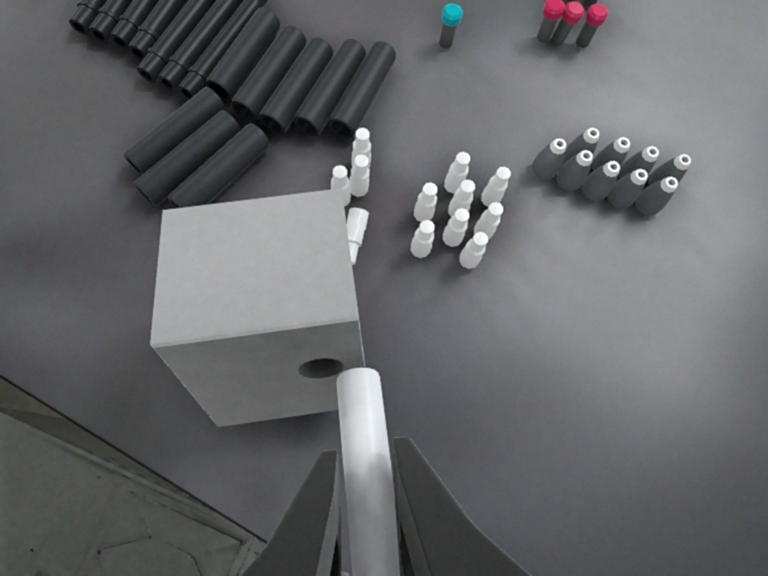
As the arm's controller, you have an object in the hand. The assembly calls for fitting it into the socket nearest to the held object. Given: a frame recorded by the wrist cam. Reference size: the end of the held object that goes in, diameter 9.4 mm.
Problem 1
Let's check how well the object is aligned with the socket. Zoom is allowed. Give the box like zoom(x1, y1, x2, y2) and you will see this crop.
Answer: zoom(230, 306, 500, 576)
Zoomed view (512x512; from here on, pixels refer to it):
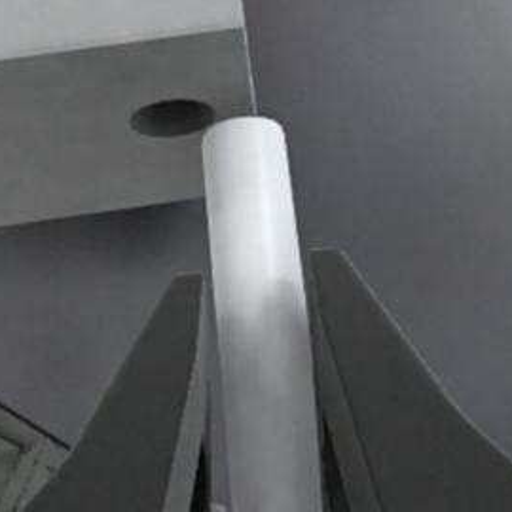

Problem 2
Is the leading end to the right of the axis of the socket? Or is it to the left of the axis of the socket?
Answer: right

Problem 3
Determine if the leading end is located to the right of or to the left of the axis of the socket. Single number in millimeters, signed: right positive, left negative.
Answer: +7.8

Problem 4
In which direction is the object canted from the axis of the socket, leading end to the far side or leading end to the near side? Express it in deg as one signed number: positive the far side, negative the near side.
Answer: 0
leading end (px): [242, 134]
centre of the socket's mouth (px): [172, 118]
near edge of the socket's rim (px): [169, 99]
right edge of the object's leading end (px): [283, 129]
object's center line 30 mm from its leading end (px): [271, 407]
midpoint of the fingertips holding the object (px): [257, 309]
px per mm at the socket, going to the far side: 3.7
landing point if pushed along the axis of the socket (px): [239, 111]
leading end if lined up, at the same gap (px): [174, 141]
